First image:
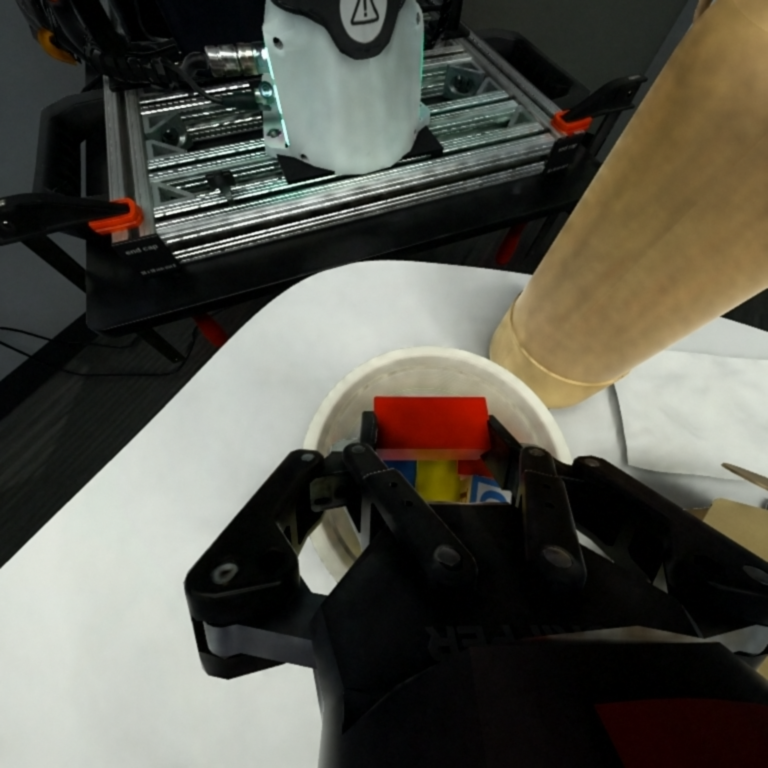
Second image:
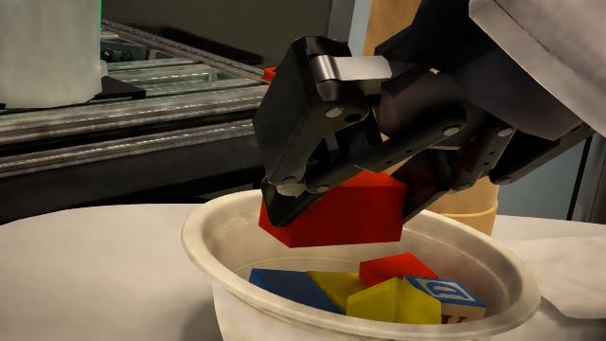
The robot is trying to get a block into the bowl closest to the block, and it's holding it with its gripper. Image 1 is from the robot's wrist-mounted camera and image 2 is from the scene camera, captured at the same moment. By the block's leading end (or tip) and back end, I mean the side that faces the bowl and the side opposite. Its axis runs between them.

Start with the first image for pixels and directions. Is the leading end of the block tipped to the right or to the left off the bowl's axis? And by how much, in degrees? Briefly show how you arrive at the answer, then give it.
Leading end at (424, 436)
20 mm back along its center line: (430, 425)
If it were straight, that would be at (429, 426)
The difference has a component of 0.6 px to the right
At about 1.91 px/mm, that's 0.6 / 1.91 = 0.3 mm
Its back end leans asin(0.3 / 20) = 1° that way, so its leading end points to the left
Answer: 1° left
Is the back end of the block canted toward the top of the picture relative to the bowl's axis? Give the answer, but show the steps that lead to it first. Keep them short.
Leading end at (424, 436)
20 mm back along its center line: (430, 425)
If it were straight, that would be at (429, 426)
The difference has a component of 1.2 px toward the top of the picture
At about 1.85 px/mm, that's 1.2 / 1.85 = 0.6 mm
Its back end leans asin(0.6 / 20) = 2° that way, so its leading end points toward the bottom of the picture
Answer: Yes
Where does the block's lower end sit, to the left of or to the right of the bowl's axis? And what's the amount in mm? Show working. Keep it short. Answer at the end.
Leading end at (424, 436), bowl at (438, 463)
Gap along the axis ≈ 1.0 mm
Pushed straight in, it lands at (423, 436)
Its miss has a component of 12.5 px to the left
Scale that way ≈ 1.73 px/mm
Offset = 12.5 / 1.73 = 7.2 mm
Answer: 7.2 mm left
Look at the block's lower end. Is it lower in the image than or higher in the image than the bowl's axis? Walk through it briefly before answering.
Leading end at (424, 436), bowl at (438, 463)
Gap along the axis ≈ 1.0 mm
Pushed straight in, it lands at (423, 436)
Its miss has a component of 26.9 px toward the top of the picture
Scale that way ≈ 1.74 px/mm
Offset = 26.9 / 1.74 = 15.5 mm
Answer: Higher
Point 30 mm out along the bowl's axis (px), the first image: (449, 452)
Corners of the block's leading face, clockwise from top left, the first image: (373, 413), (471, 414), (477, 460), (373, 460)
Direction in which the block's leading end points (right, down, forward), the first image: [-0.04, 0.44, 0.90]
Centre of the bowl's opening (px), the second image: (361, 248)
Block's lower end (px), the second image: (329, 234)
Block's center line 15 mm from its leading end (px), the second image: (335, 202)
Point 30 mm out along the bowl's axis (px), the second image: (373, 184)
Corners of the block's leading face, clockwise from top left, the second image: (257, 226), (365, 221), (400, 242), (288, 248)
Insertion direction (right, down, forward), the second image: [-0.16, 0.94, 0.29]
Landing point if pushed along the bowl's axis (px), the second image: (329, 236)
